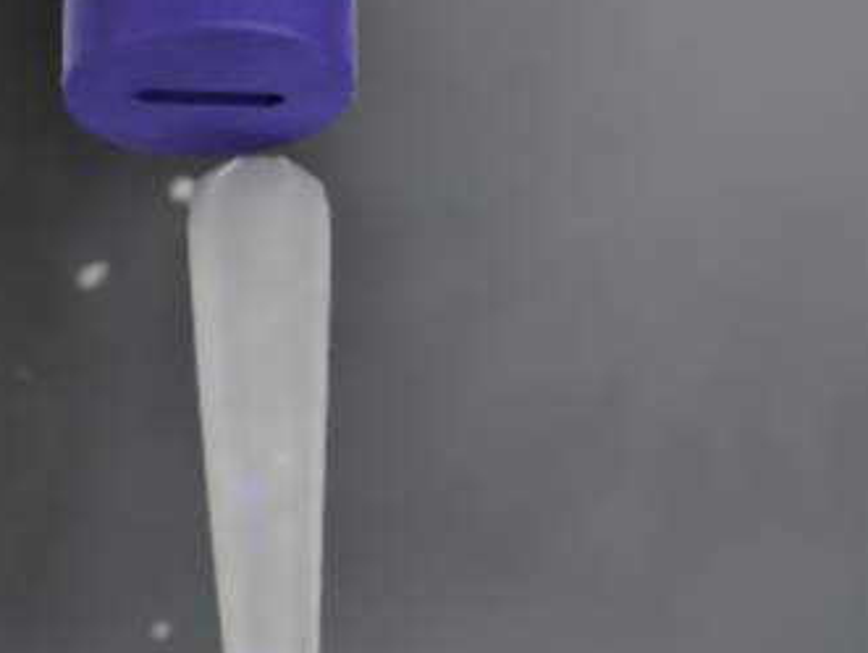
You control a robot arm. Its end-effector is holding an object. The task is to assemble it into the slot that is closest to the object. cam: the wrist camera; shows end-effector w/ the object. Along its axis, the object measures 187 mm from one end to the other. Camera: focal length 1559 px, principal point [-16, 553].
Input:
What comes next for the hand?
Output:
Move the object 5.6 mm left and 9.7 mm closer to the camera. Then push it straight in.

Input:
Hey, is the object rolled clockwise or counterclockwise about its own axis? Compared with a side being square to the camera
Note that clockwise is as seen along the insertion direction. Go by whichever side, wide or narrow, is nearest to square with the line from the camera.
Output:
clockwise
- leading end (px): [257, 158]
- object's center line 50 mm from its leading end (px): [267, 595]
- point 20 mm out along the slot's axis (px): [205, 275]
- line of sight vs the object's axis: 65.4°
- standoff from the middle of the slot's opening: 2.9 mm
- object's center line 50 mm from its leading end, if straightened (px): [254, 596]
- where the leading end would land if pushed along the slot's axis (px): [257, 134]
